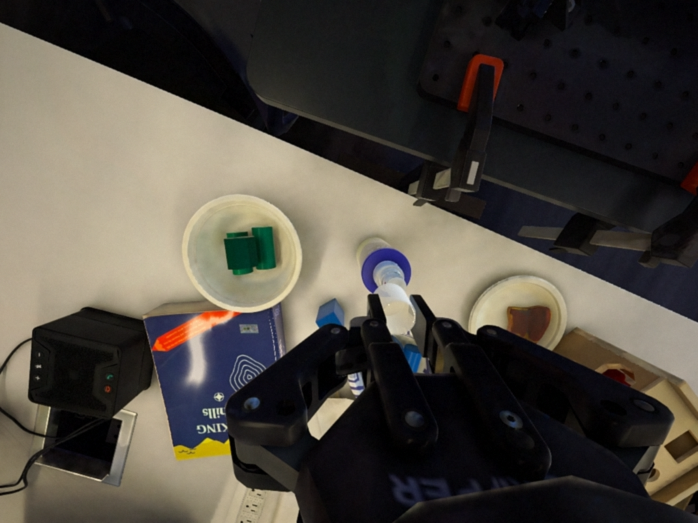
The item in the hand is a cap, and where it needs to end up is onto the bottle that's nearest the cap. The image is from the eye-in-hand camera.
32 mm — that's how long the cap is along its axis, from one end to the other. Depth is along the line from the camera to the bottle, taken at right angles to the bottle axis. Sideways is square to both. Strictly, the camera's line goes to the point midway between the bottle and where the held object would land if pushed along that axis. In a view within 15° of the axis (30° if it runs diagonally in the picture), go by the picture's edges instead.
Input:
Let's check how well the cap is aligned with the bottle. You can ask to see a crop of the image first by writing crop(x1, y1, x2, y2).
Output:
crop(330, 250, 430, 350)
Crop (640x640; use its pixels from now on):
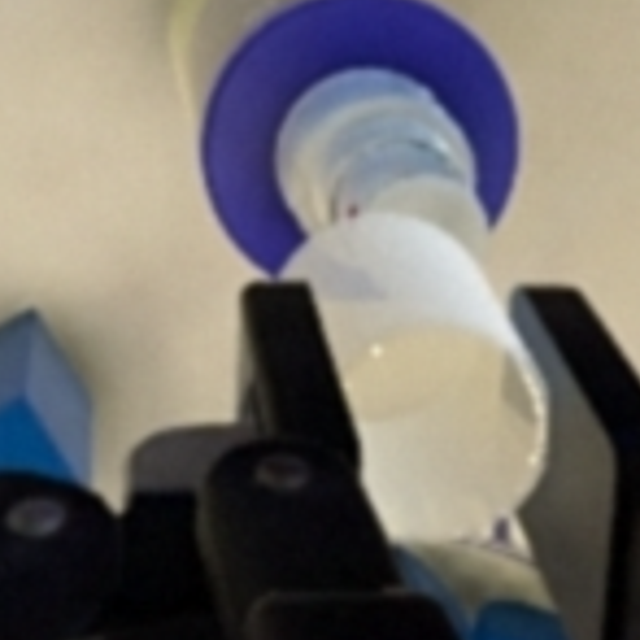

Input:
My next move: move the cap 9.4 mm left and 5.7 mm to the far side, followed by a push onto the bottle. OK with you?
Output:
No. That move goes the wrong way. Shift the cap 9.4 mm right and 5.7 mm to the far side. Then guide it straight on.
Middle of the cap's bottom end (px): (379, 322)
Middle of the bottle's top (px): (423, 240)
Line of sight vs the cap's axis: 21 degrees
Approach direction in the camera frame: [-0.01, -0.18, 0.98]
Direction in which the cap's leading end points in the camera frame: [-0.02, -0.18, 0.98]
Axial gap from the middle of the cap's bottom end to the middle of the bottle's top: 33.1 mm
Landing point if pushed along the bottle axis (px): (338, 238)
